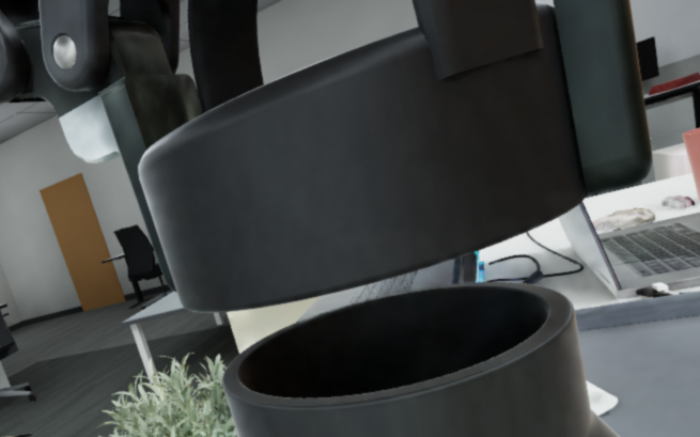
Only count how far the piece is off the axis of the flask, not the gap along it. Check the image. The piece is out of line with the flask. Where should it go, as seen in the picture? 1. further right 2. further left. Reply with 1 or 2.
2
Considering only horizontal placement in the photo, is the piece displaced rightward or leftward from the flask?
It's displaced rightward.
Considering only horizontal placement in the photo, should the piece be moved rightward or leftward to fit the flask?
It should be moved leftward.
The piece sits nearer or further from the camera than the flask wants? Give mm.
Further, 3 mm.
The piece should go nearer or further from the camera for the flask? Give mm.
Nearer, 3 mm.
